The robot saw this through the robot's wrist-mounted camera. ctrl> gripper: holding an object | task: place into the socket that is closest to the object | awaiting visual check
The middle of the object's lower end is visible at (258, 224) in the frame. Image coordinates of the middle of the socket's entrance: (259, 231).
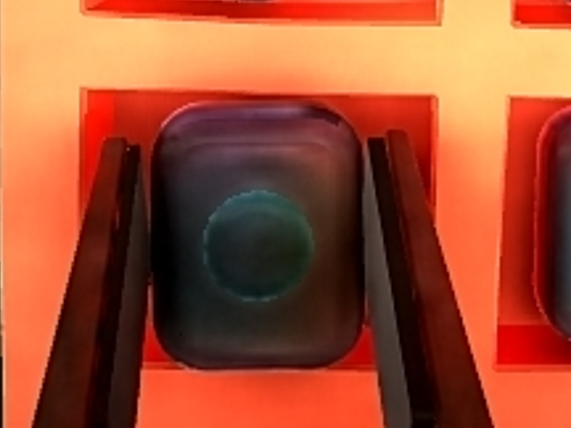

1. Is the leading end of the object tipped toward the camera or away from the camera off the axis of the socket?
away

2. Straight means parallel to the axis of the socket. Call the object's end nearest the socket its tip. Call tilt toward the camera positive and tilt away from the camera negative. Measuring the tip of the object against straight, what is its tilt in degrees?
-4°

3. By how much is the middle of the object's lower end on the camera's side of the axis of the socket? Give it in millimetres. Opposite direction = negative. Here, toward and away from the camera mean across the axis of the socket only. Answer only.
2.4

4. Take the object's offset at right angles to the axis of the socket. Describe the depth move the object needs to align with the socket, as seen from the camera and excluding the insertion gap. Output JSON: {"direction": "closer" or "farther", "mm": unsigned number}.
{"direction": "farther", "mm": 2.4}
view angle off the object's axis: 18 degrees
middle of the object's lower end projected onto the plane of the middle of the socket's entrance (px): (257, 219)
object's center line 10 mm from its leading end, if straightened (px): (258, 245)
